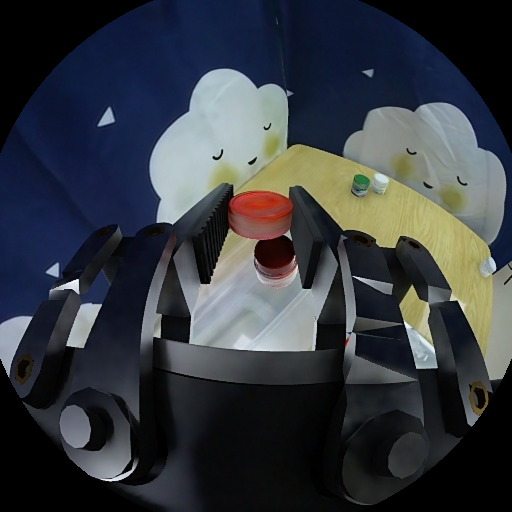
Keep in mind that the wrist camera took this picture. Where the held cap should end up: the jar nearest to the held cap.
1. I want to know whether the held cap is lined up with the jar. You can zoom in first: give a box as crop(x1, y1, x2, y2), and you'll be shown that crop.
crop(210, 170, 340, 300)
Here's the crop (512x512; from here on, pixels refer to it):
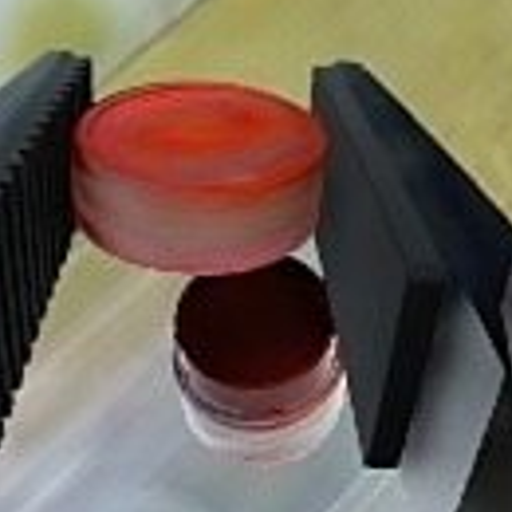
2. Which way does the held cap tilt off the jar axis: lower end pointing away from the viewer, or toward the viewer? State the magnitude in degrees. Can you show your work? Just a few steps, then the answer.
If it were straight, the held cap would be seen about 41° from end-on
It's seen about 58° from end-on
Its top leans 58 - 41 = 17° away from the viewer, so its lower end points toward the viewer
So: 17° toward
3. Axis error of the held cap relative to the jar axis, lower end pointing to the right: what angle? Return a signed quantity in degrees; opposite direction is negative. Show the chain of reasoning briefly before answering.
Lower end at (196, 203)
10 mm back along its center line: (198, 138)
If it were straight, that would be at (186, 153)
The difference has a component of 13.4 px to the right
At about 7.8 px/mm, that's 13.4 / 7.8 = 1.7 mm
Its top leans asin(1.7 / 10) = 10° that way, so its lower end points to the left
So: -10
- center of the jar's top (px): (255, 316)
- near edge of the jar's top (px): (267, 389)
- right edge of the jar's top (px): (336, 304)
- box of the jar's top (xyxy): [174, 250, 336, 390]
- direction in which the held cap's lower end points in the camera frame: [-0.01, 0.74, 0.67]
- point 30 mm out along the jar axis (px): (242, 203)
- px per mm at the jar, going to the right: 5.8
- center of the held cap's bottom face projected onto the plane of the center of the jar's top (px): (218, 320)
